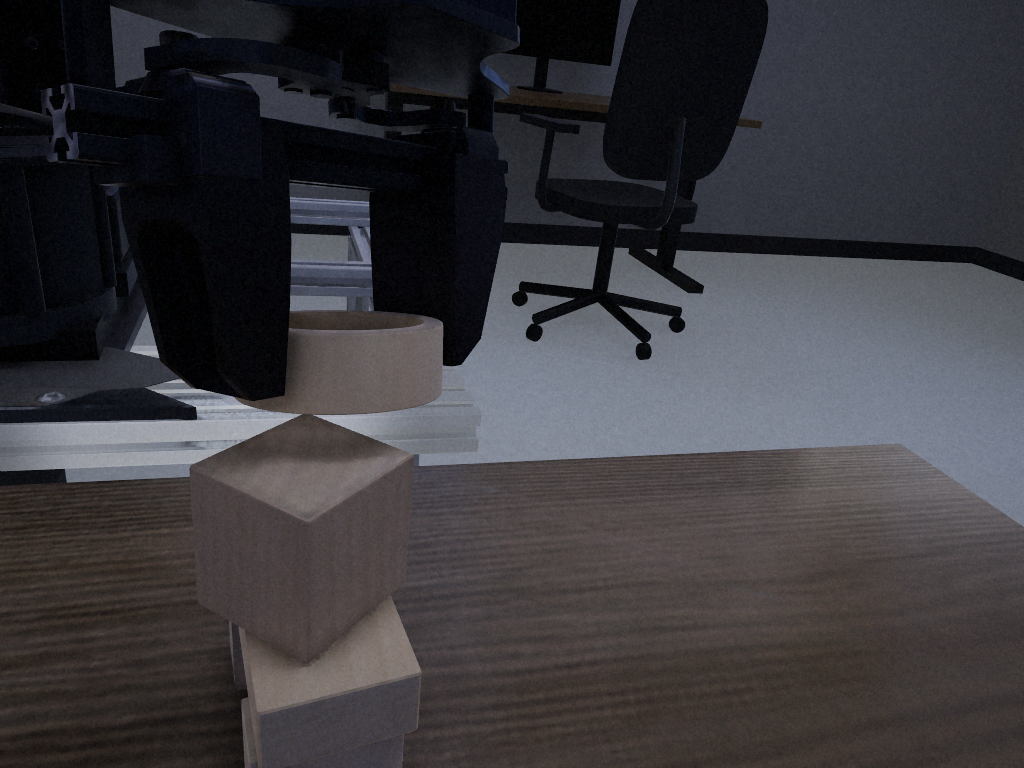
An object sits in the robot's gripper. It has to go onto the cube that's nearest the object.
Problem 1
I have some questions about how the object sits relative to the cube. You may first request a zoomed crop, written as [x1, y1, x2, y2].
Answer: [90, 160, 570, 640]
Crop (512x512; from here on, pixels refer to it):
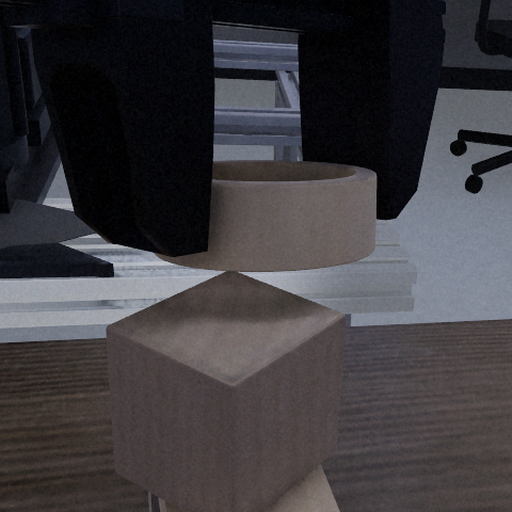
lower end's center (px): [267, 247]
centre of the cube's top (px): [231, 318]
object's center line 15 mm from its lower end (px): [267, 171]
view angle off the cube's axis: 60 degrees
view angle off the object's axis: 78 degrees
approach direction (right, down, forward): [-0.11, 0.91, 0.40]
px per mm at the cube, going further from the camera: 2.9
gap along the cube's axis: 5.2 mm
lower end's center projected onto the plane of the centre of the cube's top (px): [267, 271]
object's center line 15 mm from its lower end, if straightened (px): [269, 175]
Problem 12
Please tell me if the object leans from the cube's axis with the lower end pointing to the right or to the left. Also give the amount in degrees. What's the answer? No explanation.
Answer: right, 1 degree
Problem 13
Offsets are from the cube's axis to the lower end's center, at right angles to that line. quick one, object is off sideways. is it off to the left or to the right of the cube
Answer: to the right
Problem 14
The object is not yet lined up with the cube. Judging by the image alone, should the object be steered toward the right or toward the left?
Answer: Toward the left
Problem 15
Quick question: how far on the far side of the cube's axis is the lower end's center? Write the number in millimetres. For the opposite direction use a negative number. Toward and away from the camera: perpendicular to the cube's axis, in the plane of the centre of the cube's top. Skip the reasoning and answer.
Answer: 18.2
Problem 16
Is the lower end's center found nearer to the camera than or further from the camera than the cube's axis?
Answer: further
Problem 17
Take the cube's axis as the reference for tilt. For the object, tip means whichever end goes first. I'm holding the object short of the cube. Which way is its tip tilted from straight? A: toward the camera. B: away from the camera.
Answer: A
